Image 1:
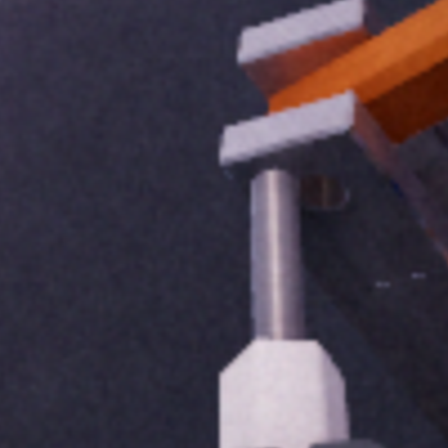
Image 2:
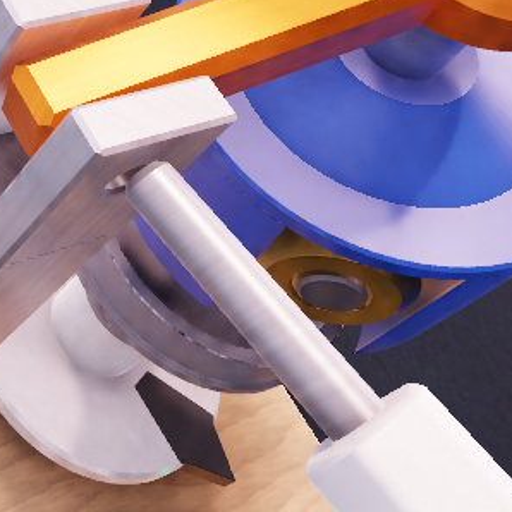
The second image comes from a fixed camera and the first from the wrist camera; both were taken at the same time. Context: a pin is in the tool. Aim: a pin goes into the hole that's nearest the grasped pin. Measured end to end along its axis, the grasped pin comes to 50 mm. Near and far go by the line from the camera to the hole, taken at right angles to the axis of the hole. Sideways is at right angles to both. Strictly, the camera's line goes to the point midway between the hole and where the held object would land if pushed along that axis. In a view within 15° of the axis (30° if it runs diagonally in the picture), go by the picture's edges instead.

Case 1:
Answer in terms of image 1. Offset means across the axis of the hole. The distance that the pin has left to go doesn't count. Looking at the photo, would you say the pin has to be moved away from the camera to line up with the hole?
Yes
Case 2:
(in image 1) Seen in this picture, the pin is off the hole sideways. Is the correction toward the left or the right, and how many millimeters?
Toward the right, 6.1 mm
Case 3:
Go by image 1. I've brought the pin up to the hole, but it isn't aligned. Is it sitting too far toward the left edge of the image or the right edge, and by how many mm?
The left edge, 6.1 mm
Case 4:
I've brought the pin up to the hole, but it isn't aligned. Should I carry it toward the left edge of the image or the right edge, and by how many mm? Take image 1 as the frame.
The right edge, 6.1 mm
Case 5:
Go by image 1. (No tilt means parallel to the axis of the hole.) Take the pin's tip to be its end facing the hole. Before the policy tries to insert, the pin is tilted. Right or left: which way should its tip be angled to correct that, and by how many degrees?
Right, 8.6 degrees
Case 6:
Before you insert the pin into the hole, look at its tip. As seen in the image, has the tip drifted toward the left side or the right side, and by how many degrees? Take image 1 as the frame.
The left side, 8.6 degrees
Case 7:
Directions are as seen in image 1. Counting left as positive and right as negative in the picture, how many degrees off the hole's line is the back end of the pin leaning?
-8.6°
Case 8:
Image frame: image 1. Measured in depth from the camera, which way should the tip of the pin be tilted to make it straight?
Toward the camera
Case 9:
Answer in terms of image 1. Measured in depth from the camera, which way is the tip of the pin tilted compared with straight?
Away from the camera
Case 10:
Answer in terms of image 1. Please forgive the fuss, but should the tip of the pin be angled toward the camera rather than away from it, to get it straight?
Yes
